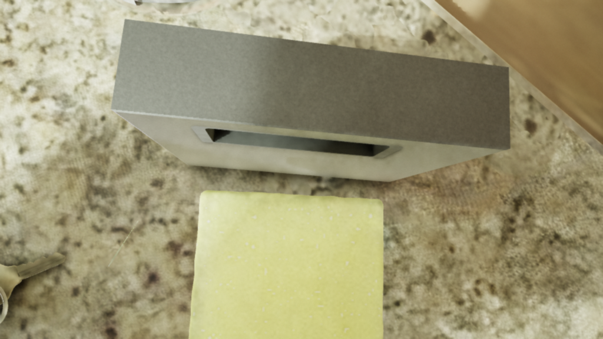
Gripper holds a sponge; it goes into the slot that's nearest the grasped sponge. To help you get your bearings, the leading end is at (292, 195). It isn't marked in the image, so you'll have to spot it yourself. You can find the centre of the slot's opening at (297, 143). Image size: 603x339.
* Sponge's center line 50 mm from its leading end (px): (286, 326)
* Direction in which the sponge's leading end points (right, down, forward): [0.04, -0.99, 0.15]
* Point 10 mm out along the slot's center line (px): (295, 168)
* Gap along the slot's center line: 20.7 mm
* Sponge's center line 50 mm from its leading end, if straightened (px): (282, 326)
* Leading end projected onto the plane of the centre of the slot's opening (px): (296, 144)
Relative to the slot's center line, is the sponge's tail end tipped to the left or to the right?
Right
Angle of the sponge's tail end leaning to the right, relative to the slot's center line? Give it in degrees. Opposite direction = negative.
2
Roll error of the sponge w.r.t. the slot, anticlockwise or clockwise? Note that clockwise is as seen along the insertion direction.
Anticlockwise
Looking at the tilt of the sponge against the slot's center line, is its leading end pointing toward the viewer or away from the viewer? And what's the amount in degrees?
Away, 1°
